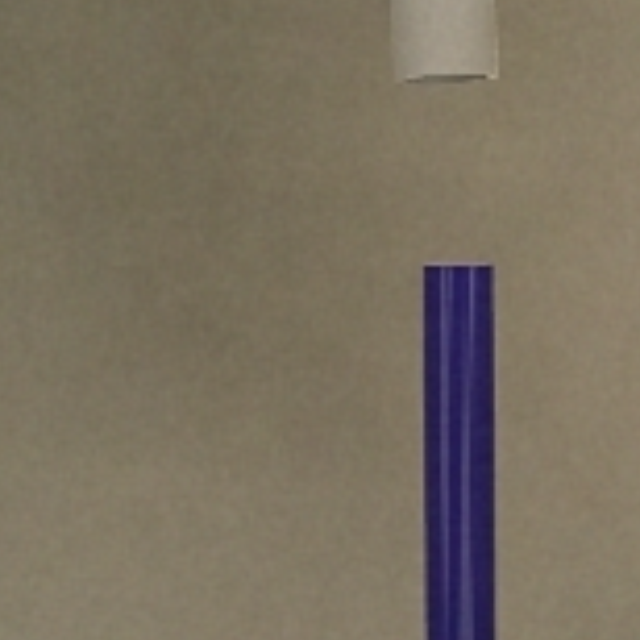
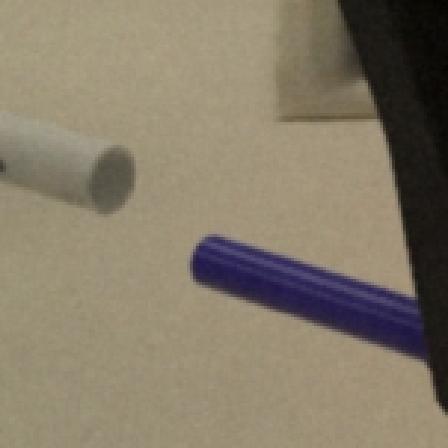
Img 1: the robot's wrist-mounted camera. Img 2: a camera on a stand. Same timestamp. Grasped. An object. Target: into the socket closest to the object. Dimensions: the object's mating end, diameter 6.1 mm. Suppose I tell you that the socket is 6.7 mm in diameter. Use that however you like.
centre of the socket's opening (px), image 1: [446, 78]
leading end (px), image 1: [457, 264]
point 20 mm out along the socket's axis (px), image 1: [458, 332]
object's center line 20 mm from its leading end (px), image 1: [459, 495]
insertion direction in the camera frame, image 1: [-0.05, -0.99, -0.11]
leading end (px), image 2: [209, 260]
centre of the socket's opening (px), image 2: [111, 180]
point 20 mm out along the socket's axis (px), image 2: [238, 221]
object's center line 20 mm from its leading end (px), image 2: [336, 302]
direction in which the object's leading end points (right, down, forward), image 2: [-0.73, -0.23, 0.64]
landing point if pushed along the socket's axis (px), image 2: [114, 229]
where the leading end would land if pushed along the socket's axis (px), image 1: [449, 85]
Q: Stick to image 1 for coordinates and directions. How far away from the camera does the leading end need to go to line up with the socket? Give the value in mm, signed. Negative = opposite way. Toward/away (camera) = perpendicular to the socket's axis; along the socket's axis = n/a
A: -6.2
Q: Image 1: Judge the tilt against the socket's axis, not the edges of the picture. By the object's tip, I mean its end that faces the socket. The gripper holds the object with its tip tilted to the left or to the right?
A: The tip is tilted to the right.
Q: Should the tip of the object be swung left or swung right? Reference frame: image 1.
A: It should be swung left.
